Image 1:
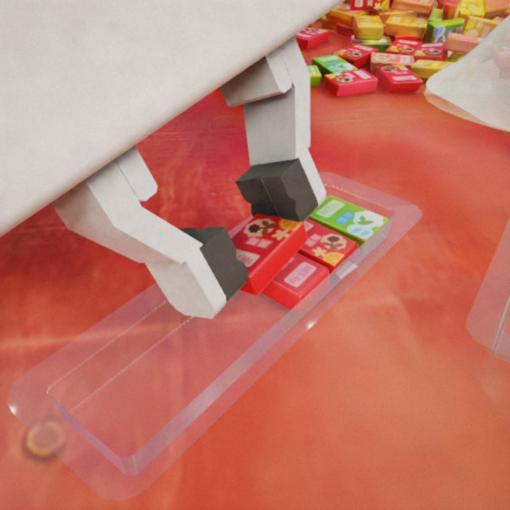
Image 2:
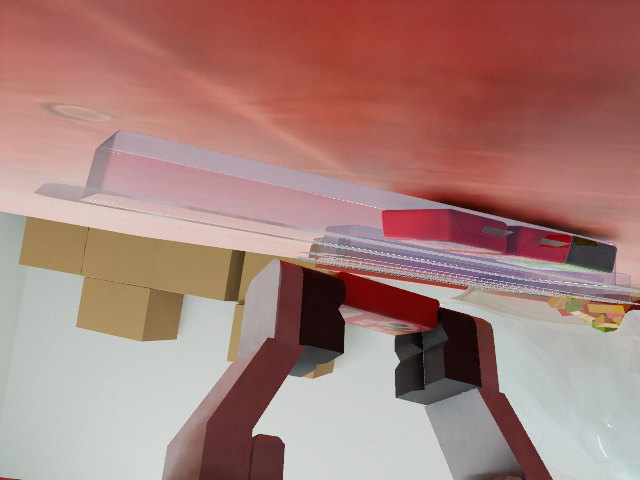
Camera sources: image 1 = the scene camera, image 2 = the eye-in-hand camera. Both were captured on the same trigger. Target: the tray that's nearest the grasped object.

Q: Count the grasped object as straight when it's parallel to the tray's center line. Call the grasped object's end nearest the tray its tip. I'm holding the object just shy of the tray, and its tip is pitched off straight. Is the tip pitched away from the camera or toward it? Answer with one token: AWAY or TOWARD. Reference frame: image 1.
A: TOWARD

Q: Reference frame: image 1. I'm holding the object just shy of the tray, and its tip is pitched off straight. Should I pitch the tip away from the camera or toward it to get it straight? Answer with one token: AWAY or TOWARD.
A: AWAY

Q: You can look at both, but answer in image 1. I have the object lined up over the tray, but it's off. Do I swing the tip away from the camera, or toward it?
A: Away from the camera.

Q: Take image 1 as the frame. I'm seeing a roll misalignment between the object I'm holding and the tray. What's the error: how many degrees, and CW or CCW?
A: 2° CCW

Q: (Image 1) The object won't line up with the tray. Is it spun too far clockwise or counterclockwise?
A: It's spun 2° too far counterclockwise.

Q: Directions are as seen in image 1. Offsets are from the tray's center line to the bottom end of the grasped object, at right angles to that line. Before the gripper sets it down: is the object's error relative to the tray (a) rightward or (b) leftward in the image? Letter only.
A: a

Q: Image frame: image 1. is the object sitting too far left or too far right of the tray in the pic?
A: too far right

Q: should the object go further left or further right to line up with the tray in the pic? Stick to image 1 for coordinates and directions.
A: further left

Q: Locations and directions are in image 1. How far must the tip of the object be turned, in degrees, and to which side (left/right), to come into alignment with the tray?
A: 15 degrees, left

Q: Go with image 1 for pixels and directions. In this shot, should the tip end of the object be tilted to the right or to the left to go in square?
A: It should be tilted to the left.
